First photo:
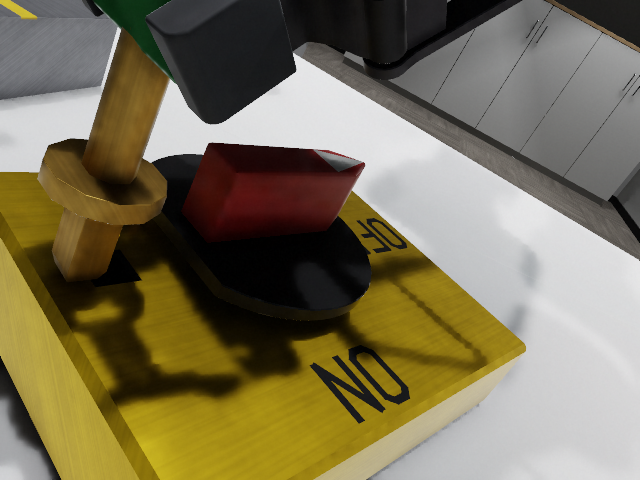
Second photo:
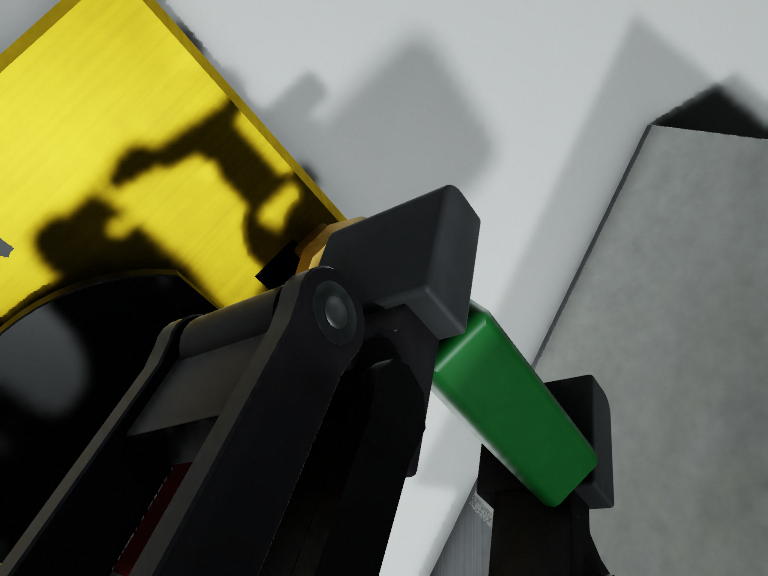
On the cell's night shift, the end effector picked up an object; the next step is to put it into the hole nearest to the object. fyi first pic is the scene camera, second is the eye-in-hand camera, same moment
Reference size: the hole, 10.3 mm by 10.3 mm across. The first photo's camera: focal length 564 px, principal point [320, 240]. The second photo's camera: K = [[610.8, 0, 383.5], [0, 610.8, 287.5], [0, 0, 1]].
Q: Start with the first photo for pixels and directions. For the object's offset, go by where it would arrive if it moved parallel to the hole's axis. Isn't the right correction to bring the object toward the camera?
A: No
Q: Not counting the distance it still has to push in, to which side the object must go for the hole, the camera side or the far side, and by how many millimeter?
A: To the far side, 6 mm.
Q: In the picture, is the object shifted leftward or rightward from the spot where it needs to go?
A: It's shifted leftward.
